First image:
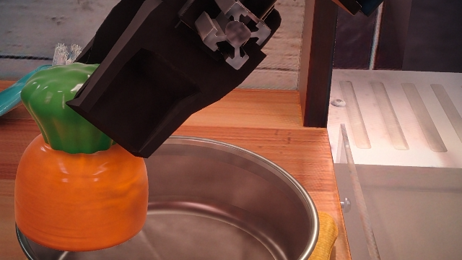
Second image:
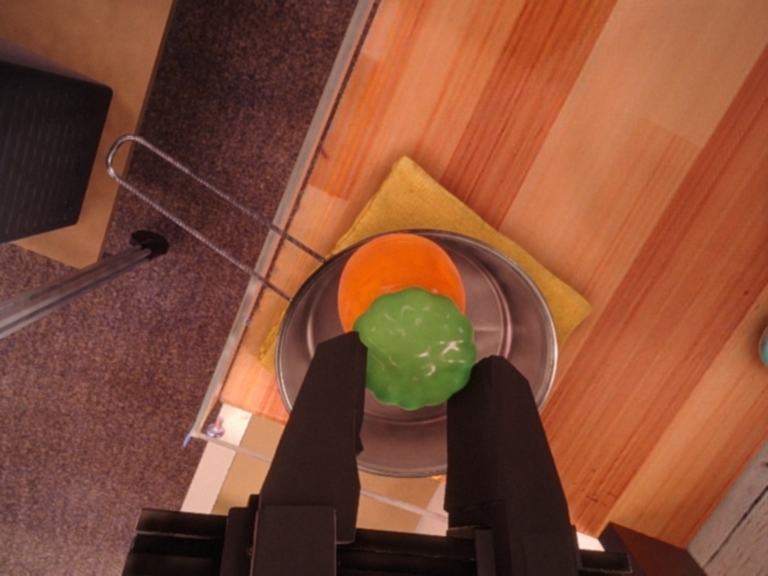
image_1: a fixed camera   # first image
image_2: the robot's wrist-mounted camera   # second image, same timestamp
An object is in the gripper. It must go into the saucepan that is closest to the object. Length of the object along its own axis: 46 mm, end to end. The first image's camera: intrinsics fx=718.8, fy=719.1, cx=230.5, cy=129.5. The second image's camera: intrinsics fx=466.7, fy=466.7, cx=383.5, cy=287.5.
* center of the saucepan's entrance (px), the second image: [417, 366]
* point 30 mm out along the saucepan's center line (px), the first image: [170, 124]
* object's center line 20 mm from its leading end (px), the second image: [405, 319]
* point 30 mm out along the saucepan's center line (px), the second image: [428, 413]
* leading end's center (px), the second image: [399, 291]
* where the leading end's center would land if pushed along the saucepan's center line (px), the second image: [397, 284]
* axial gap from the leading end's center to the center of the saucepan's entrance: 8 mm
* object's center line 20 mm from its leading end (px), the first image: [83, 155]
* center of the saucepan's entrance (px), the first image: [171, 207]
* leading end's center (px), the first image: [81, 216]
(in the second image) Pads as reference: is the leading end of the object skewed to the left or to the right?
right
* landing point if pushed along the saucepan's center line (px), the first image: [83, 238]
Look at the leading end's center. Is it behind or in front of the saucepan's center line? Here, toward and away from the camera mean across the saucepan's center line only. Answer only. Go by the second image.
in front
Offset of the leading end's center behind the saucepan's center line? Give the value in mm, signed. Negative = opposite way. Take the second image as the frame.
-31
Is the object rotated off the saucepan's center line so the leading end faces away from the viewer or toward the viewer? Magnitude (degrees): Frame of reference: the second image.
5° toward
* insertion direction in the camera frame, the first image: [-0.03, 0.89, 0.46]
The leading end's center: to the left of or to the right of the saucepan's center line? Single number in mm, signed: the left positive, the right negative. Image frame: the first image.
27
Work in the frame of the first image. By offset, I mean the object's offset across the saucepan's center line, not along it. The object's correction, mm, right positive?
27 mm
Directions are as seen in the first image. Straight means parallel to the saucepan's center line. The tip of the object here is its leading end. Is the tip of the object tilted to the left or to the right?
The tip is tilted to the left.
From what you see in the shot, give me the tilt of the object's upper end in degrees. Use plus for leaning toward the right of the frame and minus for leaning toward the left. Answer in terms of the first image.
5°
